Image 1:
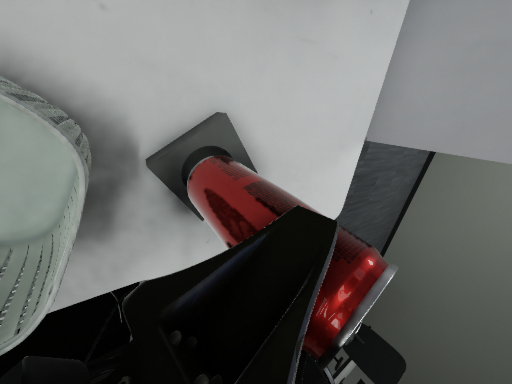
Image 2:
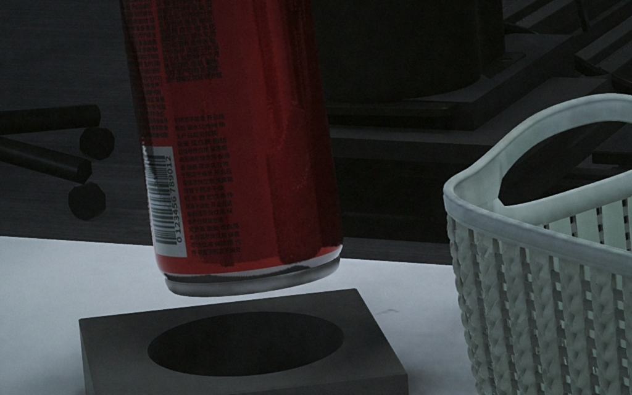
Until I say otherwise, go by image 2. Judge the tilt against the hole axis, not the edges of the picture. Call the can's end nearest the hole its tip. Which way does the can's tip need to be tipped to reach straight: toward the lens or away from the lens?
Away from the lens, by 7.5°.
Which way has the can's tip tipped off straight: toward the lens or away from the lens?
Toward the lens, by 7.5°.
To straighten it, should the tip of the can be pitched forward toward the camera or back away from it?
The tip should be pitched back away from the camera.
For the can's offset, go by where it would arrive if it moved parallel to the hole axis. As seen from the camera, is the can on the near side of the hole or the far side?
near
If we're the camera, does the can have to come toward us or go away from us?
away from us
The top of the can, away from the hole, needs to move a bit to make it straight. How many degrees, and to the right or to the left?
3.1° to the right
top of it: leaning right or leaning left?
left
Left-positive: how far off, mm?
-4 mm
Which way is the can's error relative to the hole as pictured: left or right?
Right
